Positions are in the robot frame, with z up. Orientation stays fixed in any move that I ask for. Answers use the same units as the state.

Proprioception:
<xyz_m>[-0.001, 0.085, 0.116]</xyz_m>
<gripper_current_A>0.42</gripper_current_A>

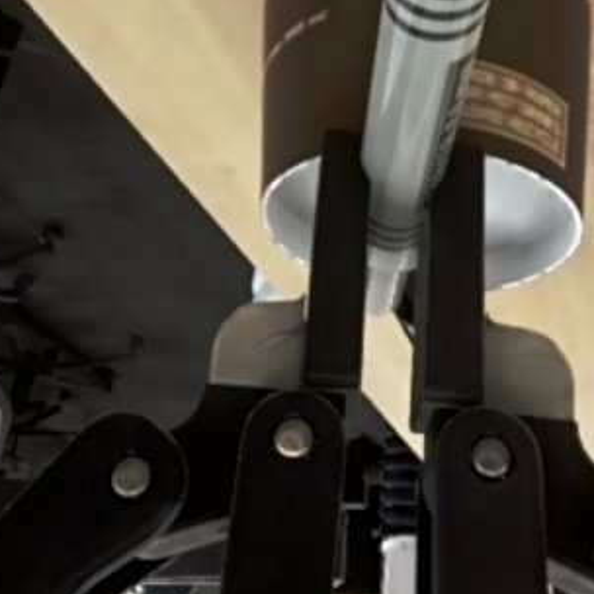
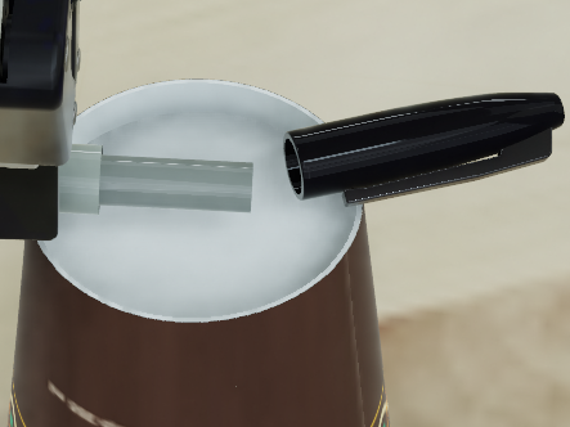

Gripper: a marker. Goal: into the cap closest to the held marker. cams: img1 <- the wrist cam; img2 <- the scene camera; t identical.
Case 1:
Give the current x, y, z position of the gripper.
[-0.001, 0.085, 0.116]

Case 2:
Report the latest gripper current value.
0.42 A
